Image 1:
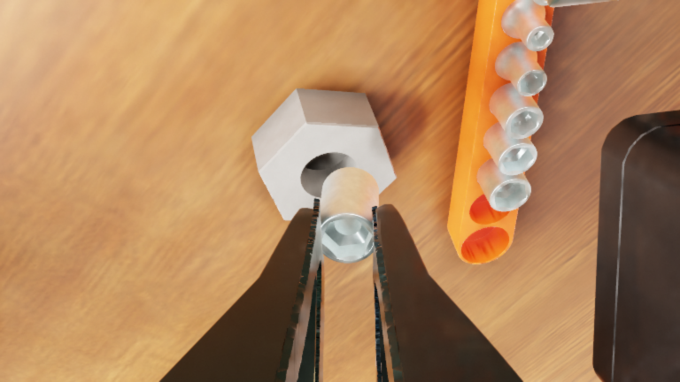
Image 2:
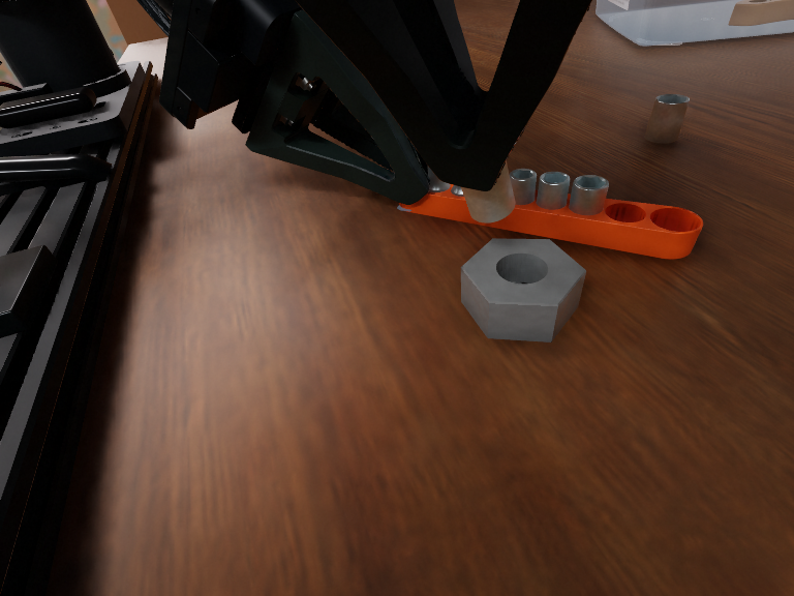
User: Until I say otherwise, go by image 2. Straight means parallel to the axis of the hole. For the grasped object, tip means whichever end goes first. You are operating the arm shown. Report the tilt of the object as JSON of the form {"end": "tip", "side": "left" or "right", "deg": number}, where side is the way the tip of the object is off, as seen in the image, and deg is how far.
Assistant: {"end": "tip", "side": "right", "deg": 12}

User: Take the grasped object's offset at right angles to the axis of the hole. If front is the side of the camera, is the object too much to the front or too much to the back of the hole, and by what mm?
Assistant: Too much to the back, 4.3 mm.

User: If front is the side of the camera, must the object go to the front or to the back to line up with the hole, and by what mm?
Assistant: To the front, 4.3 mm.

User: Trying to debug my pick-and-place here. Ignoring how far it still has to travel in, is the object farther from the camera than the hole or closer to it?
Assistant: Farther

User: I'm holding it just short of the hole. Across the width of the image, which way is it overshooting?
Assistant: To the left.

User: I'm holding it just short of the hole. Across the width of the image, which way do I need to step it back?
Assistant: To the right.

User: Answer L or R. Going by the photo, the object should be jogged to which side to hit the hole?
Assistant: R

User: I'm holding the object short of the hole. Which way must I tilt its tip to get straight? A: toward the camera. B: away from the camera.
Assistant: A
